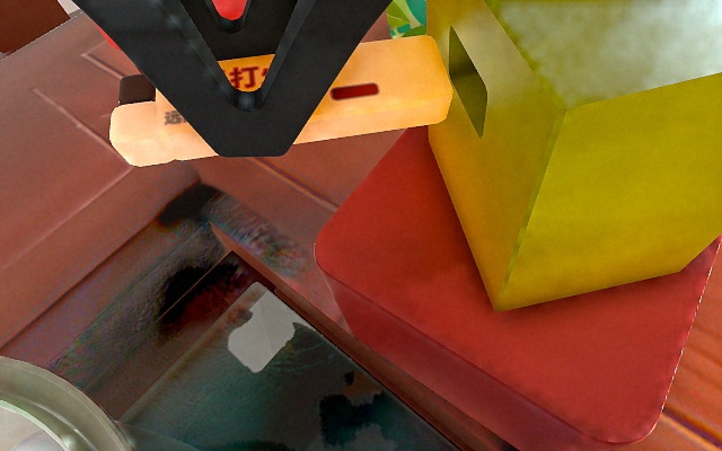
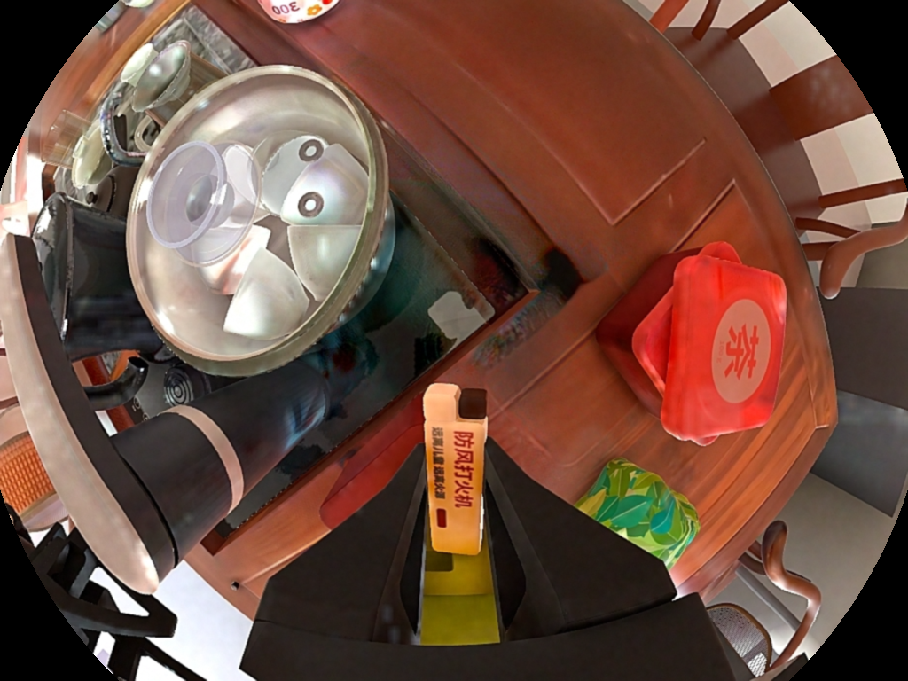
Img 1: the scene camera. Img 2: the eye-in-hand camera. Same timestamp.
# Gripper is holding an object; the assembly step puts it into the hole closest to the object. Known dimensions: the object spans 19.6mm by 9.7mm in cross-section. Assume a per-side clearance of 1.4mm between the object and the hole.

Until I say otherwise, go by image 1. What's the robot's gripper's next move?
Tilt the object's back end 5.4° toward the bottom of the picture and 4.8° away from the viewer, pivoting on its leading end. Twist it 10.3° anticlockwise, as seen from its back end. Shift the object 1.9 mm toward the bottom of the picture and 14.9 mm toward the viewer. Then guide it straight in.
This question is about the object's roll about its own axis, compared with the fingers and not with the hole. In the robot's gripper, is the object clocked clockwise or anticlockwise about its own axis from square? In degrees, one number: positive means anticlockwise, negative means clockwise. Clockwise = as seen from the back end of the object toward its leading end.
-10.7
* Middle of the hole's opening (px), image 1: (465, 81)
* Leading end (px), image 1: (441, 77)
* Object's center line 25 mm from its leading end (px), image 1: (335, 92)
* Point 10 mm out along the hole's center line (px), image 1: (416, 93)
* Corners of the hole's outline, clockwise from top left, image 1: (449, 22), (488, 91), (481, 142), (448, 74)
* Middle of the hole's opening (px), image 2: (425, 560)
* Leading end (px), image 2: (457, 546)
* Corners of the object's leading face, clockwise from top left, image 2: (437, 535), (480, 540), (478, 557), (432, 552)
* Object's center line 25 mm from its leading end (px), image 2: (457, 504)
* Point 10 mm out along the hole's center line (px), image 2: (424, 543)
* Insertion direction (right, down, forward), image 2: [0.01, 0.99, 0.11]
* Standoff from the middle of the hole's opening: 1.1 mm
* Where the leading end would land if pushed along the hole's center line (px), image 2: (457, 548)
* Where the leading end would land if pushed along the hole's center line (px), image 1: (446, 76)
